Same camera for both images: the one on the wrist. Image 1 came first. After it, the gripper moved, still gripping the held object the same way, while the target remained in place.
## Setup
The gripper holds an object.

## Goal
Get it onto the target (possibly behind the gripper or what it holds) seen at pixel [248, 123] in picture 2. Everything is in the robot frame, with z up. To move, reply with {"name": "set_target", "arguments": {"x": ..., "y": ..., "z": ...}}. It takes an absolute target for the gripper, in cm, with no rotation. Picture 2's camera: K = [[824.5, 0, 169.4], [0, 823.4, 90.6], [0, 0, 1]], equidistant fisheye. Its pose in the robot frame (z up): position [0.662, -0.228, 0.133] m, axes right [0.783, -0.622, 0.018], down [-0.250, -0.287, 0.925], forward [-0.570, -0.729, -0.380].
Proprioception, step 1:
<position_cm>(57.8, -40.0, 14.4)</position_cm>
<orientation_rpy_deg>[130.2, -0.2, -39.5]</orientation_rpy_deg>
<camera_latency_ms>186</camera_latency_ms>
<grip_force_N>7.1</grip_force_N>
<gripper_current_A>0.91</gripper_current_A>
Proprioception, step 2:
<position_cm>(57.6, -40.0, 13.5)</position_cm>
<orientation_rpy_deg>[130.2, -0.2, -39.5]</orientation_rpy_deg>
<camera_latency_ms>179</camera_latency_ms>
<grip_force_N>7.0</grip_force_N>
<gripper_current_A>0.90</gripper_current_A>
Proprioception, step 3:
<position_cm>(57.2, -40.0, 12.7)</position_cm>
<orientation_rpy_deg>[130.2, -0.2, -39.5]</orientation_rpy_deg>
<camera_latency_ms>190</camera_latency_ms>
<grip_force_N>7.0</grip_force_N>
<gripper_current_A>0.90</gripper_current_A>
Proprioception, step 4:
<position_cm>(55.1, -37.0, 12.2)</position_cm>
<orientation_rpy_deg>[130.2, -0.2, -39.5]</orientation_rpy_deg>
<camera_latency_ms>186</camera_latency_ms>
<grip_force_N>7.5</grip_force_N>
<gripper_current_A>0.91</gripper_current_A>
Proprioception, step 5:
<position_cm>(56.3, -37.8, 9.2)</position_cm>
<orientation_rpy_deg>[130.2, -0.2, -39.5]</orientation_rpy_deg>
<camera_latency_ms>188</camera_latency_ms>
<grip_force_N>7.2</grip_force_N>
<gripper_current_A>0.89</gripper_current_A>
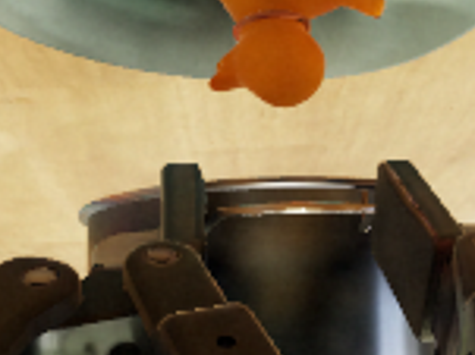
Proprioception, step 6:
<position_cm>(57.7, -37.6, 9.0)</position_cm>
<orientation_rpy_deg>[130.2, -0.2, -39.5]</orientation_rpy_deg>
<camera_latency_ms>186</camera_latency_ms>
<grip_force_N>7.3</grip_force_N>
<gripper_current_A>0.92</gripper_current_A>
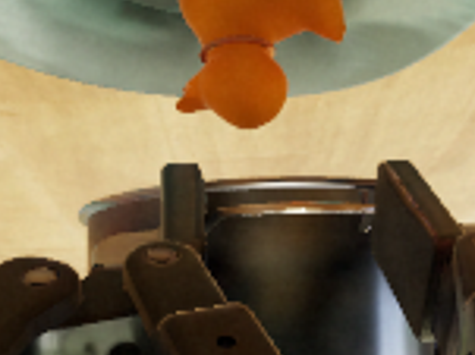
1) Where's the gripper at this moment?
(57.7, -37.6, 9.0)
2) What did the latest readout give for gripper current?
0.92 A
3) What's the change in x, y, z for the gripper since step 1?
(-0.1, 2.4, -5.4)
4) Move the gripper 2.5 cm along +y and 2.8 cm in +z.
{"name": "set_target", "arguments": {"x": 57.7, "y": -35.1, "z": 11.8}}
